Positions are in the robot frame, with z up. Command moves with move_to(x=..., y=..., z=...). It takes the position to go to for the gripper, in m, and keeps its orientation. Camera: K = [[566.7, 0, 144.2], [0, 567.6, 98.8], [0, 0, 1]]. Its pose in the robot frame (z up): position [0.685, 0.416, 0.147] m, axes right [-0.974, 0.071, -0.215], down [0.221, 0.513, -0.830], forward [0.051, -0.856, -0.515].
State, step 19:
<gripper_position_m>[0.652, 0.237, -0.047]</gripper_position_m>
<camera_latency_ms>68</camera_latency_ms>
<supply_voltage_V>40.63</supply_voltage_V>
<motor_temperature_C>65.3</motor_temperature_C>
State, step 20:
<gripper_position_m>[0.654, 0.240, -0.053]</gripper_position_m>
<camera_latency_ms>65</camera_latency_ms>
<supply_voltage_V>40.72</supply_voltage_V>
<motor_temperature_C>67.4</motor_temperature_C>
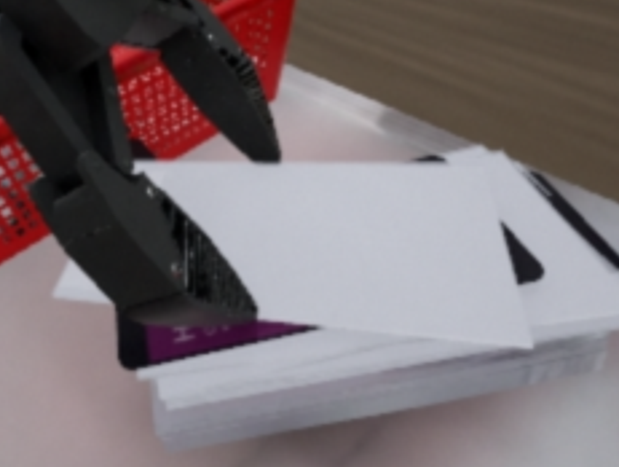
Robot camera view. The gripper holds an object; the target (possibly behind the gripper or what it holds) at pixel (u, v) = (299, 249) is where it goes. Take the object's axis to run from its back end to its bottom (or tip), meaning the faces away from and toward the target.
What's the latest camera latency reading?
65 ms
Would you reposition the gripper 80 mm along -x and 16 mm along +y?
move_to(x=0.574, y=0.256, z=-0.053)
